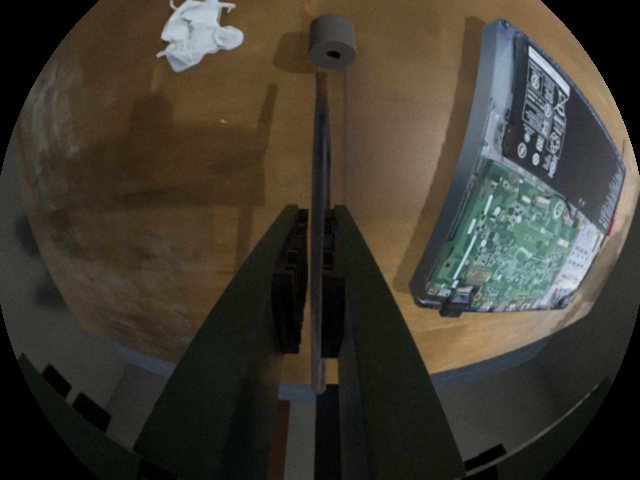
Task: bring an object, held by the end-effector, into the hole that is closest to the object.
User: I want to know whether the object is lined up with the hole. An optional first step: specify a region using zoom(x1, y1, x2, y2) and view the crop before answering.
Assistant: zoom(250, 30, 400, 180)
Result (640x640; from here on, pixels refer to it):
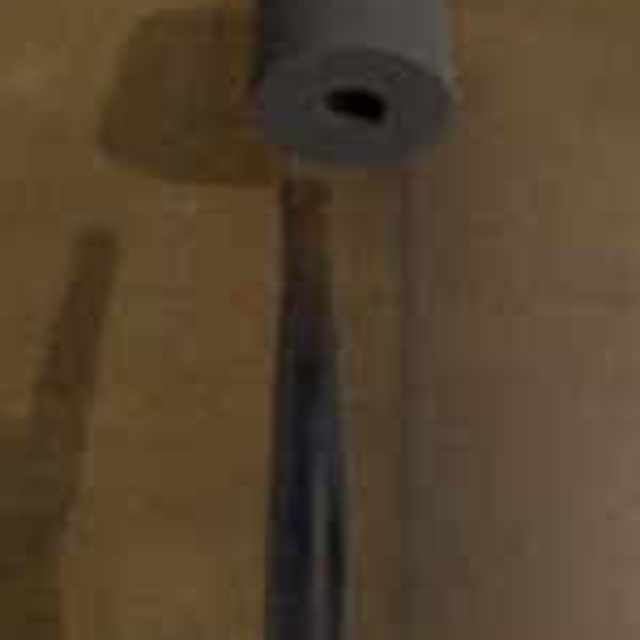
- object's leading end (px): [304, 191]
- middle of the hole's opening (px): [351, 109]
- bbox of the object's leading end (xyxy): [276, 177, 332, 205]
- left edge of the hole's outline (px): [316, 109]
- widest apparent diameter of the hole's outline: 68 px
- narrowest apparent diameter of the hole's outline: 41 px
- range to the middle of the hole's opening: 10.9 cm
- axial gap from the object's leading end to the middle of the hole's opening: 14.0 mm
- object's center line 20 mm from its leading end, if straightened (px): [303, 368]

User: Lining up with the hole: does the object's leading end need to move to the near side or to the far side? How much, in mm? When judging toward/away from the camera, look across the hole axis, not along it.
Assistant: 3.1 mm to the far side

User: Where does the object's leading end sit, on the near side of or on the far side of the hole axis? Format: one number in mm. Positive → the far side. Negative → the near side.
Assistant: -3.1

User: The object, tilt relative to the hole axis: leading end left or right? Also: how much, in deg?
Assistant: 0°

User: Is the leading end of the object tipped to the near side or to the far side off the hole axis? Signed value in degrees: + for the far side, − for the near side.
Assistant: -4

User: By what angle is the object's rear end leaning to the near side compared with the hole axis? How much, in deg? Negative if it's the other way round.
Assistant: -4
